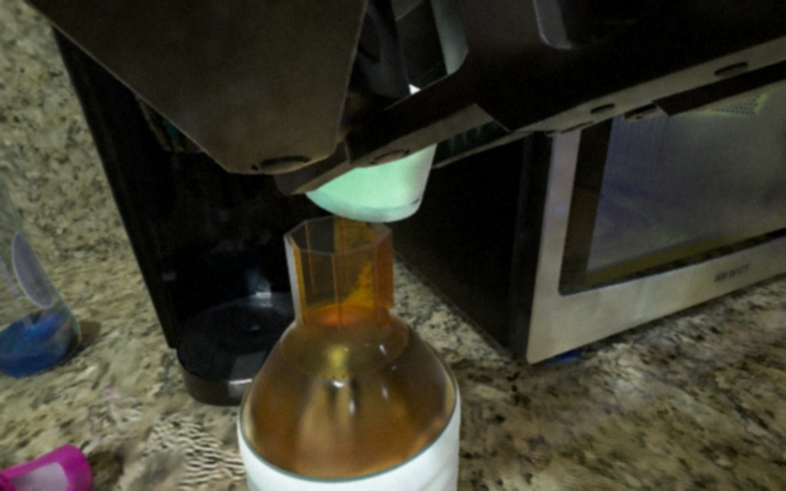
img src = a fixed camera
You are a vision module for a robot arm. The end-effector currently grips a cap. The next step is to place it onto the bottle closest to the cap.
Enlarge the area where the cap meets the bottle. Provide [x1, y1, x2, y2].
[240, 50, 540, 350]
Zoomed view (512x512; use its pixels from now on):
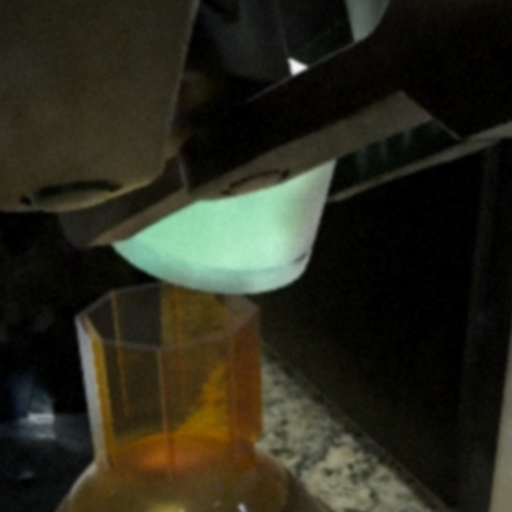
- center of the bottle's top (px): (167, 311)
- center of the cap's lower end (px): (209, 235)
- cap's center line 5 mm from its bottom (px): (215, 206)
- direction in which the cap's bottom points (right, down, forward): [-0.22, 0.79, 0.56]
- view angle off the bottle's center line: 67.5°
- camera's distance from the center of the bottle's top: 11.0 cm
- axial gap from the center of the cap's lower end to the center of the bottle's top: 9.2 mm
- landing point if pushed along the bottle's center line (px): (212, 293)
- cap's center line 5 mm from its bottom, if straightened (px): (207, 203)
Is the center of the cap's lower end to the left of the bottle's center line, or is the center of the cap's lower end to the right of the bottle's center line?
right
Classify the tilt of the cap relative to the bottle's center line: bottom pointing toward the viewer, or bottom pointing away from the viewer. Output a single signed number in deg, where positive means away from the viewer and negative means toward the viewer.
12.4
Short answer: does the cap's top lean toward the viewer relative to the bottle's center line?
yes
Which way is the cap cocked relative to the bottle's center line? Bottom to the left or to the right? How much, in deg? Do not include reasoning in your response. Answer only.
13.0° left
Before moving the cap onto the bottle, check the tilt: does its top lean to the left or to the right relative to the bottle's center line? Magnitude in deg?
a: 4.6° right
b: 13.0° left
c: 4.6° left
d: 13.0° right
d
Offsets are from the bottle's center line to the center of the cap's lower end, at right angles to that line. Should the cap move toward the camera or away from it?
toward
